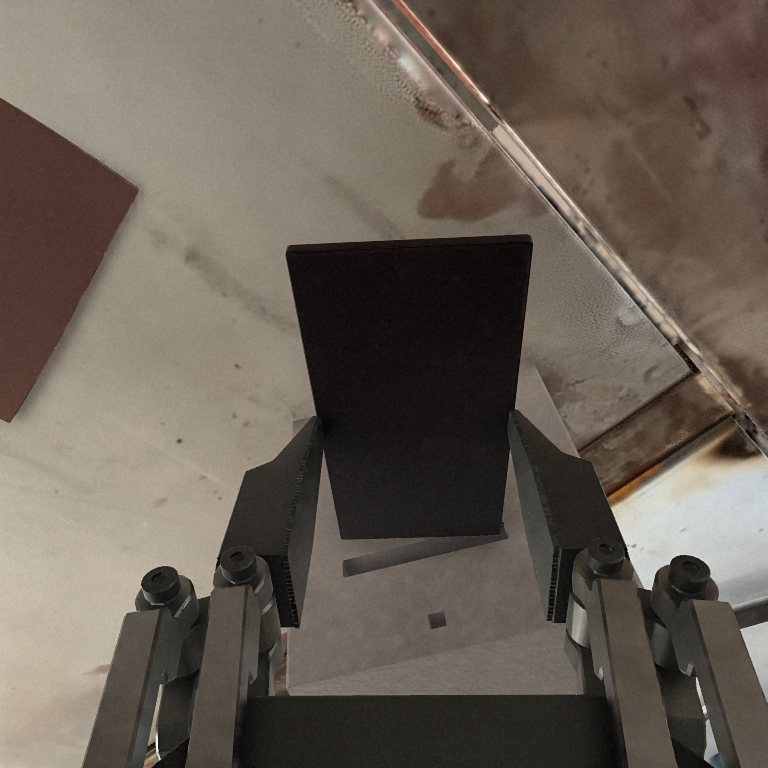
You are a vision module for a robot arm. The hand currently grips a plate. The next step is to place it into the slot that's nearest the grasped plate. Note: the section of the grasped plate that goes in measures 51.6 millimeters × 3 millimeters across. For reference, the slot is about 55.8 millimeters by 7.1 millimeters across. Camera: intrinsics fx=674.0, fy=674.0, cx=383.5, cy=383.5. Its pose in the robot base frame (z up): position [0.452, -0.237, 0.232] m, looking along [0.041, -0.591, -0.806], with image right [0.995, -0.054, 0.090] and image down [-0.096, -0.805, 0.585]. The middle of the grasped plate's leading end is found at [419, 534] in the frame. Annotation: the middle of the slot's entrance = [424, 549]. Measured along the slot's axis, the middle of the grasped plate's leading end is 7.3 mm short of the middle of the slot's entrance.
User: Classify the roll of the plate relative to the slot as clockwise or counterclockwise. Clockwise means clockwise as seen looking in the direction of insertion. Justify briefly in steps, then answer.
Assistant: Across its leading end, its midline runs from [340, 536] to [500, 531]
Matched to the slot, that would run from [340, 544] to [498, 523]
So it's rolled about 7° clockwise
Answer: Clockwise
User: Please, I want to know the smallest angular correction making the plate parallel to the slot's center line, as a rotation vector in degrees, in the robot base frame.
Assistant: [-8, -2, 10]
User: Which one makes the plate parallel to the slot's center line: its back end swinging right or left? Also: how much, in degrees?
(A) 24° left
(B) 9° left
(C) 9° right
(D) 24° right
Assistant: B
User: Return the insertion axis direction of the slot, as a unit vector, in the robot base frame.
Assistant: [0.19, -0.98, 0.00]
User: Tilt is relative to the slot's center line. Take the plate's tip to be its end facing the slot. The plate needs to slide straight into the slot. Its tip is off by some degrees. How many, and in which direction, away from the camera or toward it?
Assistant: 9 degrees, away from the camera.
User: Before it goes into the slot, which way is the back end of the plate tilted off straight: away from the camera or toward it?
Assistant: The back end is tilted 9° toward the camera.
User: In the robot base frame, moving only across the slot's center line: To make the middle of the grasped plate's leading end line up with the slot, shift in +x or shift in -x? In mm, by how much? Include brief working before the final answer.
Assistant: Move right ≈ -0.2 mm, along [0.98, 0.19, -0.11]
Move away from the camera ≈ -0.5 mm, along [-0.11, -0.02, -0.99]
x: -0.2 × 0.98 + -0.5 × -0.11 = -0.1 mm
Answer: -x, 0.1 mm
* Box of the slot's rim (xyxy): [342, 521, 509, 577]
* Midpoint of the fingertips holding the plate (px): [414, 419]
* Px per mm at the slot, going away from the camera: 2.4
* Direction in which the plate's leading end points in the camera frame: [0.06, 0.71, 0.70]
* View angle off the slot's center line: 40°
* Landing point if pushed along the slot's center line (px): [424, 548]
